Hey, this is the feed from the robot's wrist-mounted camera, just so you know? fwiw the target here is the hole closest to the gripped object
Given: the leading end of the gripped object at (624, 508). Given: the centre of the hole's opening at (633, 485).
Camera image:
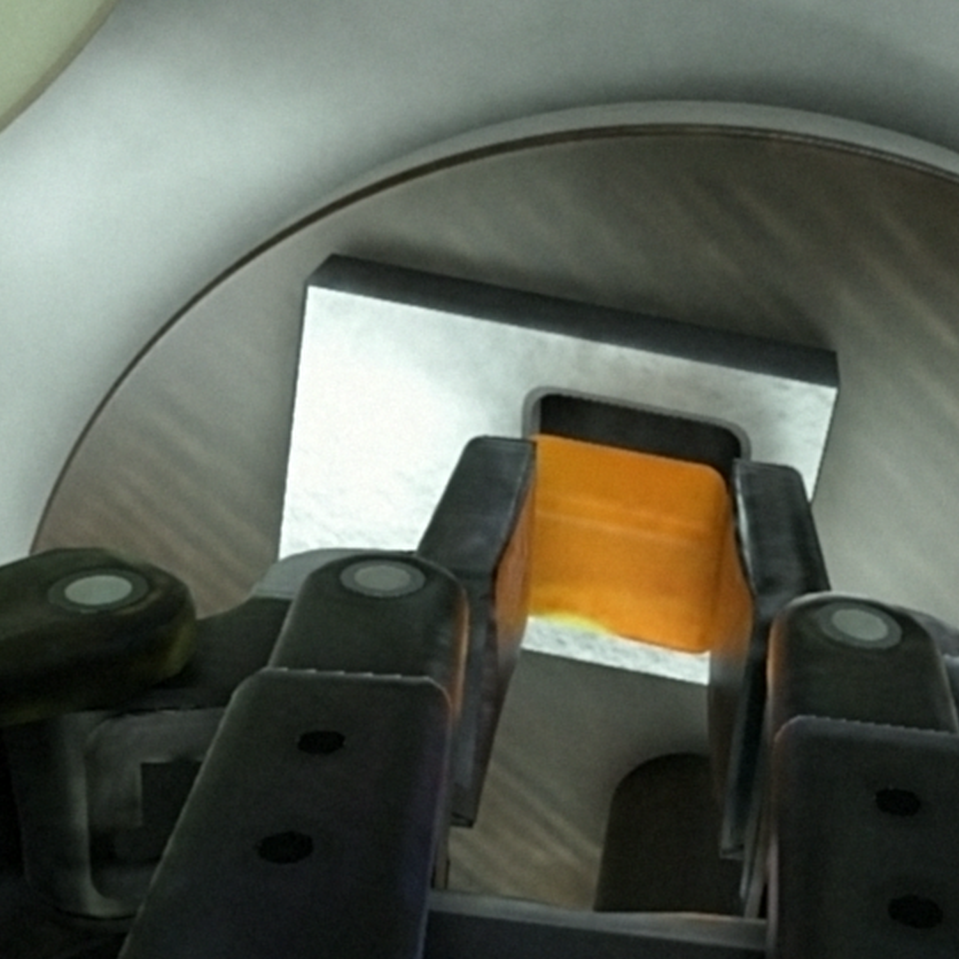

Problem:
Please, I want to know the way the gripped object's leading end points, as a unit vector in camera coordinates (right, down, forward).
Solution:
[0.12, -0.45, 0.89]

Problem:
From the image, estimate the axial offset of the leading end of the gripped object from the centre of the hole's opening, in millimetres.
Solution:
5 mm

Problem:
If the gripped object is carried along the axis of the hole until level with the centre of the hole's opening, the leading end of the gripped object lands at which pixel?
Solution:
(628, 488)

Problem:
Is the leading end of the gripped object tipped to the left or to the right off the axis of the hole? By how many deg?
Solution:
Right, 1°

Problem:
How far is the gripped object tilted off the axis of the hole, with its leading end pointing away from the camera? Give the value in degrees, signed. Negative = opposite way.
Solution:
-9

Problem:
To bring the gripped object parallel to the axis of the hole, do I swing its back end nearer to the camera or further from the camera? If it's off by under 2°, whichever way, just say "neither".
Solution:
Nearer

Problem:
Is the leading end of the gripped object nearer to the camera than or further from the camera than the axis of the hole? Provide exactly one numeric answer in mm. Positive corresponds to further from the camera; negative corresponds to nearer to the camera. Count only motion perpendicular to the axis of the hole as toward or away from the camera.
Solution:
+1

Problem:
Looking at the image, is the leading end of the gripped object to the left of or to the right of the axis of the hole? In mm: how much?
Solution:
0 mm
